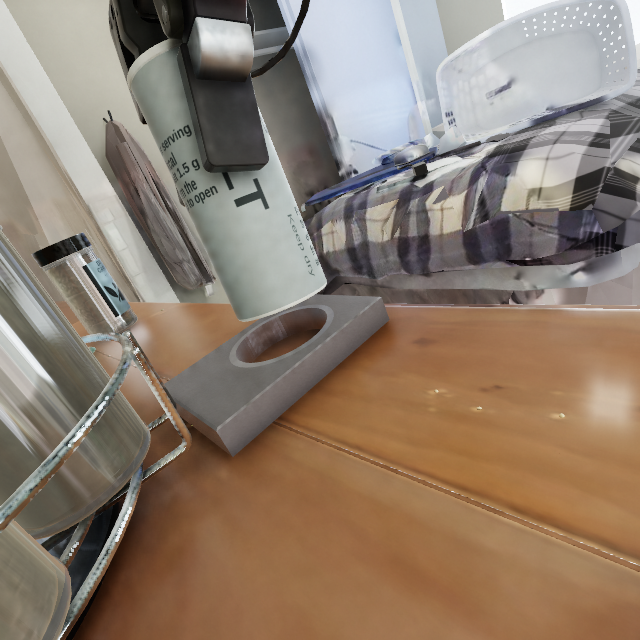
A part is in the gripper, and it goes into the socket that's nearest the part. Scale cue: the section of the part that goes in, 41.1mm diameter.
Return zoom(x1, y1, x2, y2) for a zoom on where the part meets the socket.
zoom(160, 100, 440, 380)
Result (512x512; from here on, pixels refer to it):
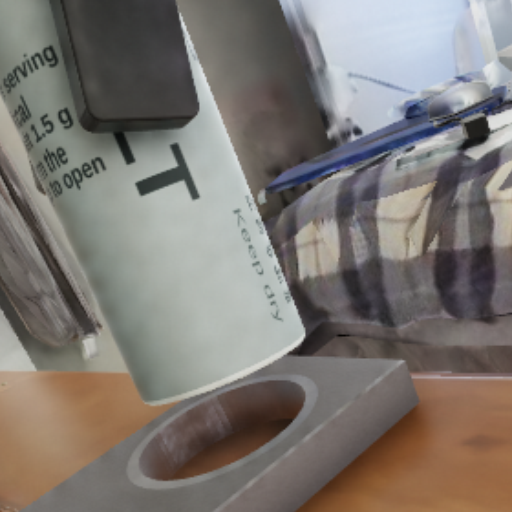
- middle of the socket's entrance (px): (221, 426)
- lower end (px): (225, 369)
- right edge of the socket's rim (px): (302, 387)
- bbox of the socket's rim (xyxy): [138, 380, 305, 480]
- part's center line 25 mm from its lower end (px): (181, 268)
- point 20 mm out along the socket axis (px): (187, 356)
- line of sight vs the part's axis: 81.2 degrees
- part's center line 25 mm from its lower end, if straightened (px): (179, 270)
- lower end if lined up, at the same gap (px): (195, 374)
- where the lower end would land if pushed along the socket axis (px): (250, 423)
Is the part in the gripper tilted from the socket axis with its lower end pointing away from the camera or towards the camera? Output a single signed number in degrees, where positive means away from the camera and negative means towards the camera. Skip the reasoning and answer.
-8.7
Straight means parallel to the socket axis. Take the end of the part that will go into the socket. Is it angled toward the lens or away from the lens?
Toward the lens
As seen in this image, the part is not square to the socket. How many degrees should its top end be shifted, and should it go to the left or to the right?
2.1 degrees, to the left
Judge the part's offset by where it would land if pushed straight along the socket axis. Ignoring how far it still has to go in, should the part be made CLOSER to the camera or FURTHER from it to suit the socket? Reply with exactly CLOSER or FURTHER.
FURTHER
